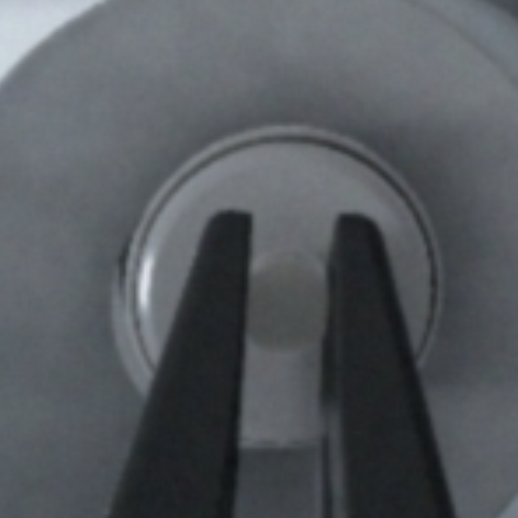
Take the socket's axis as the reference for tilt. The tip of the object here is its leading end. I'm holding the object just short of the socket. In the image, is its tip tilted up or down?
Down
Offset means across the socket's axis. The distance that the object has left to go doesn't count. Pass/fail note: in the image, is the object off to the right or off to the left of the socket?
Off to the right
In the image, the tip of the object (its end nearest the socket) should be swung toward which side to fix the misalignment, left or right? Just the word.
left
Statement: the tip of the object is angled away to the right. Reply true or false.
true
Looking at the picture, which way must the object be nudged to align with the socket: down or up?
Down
